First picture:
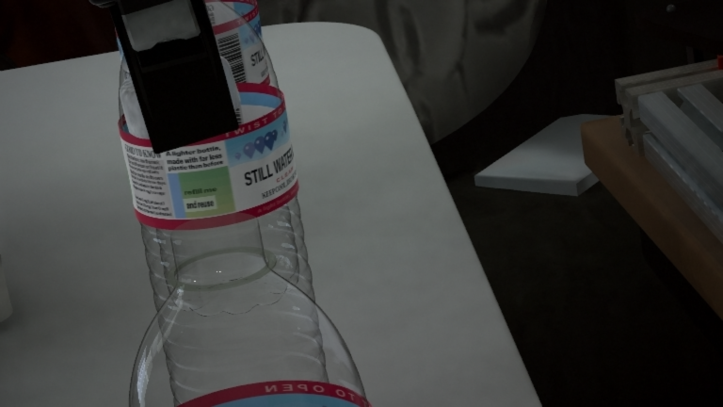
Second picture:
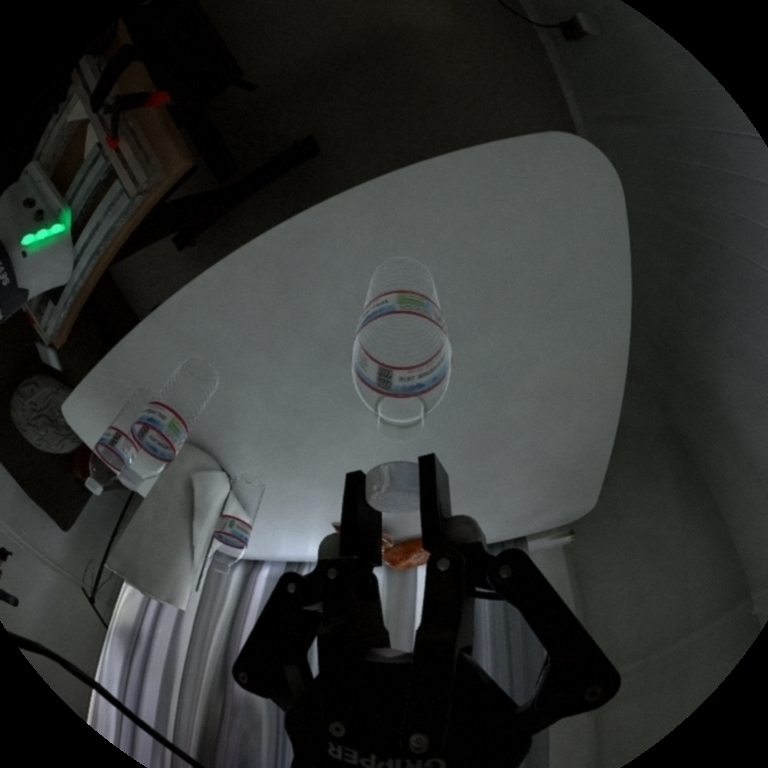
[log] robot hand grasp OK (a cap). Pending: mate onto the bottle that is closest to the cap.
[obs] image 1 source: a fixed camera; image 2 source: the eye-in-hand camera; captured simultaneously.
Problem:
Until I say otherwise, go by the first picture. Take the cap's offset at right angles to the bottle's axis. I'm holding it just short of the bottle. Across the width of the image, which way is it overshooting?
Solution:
To the left.
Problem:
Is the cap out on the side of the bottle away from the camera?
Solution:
Yes
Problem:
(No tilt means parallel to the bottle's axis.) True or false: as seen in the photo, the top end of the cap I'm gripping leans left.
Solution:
True
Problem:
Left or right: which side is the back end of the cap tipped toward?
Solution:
Left
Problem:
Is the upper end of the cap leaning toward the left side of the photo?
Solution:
Yes
